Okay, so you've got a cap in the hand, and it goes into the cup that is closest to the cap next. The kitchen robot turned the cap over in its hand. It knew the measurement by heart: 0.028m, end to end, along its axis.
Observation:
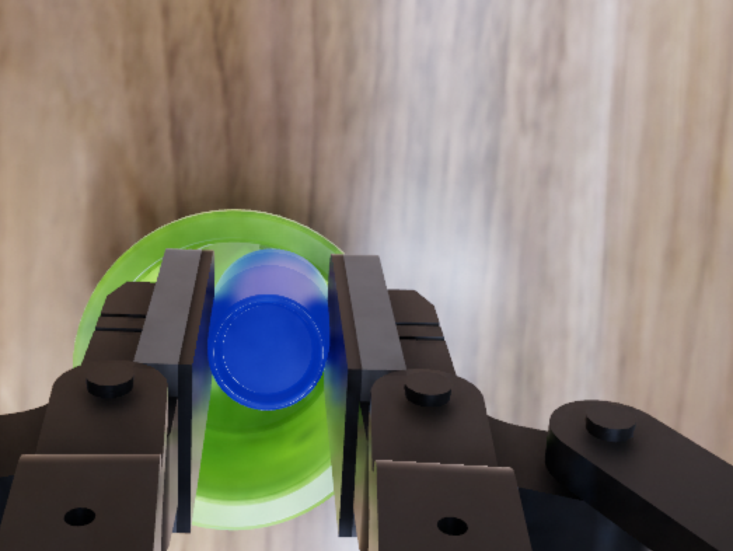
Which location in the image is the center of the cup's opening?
(233, 372)
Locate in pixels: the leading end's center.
(271, 307)
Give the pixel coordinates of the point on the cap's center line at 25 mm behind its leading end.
(267, 347)
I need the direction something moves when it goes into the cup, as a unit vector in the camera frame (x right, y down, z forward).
[-0.02, -0.04, 1.00]
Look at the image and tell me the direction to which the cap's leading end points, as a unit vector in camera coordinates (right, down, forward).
[-0.01, -0.09, 1.00]
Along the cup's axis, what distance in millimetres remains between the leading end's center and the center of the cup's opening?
Can't tell exactly from nearly end-on: about 0 to 18 mm. A look from the side would settle it.
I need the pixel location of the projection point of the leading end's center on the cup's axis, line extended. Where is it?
(232, 379)
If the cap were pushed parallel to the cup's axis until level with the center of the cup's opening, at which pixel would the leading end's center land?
(272, 301)
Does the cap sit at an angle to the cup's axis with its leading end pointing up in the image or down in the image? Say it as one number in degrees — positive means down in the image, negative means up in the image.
-3.0
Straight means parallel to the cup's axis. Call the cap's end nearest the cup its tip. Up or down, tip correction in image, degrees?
Down 3.0°
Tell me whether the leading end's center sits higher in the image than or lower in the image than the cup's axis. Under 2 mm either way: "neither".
Higher
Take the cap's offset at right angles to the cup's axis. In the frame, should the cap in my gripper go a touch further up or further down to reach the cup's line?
down
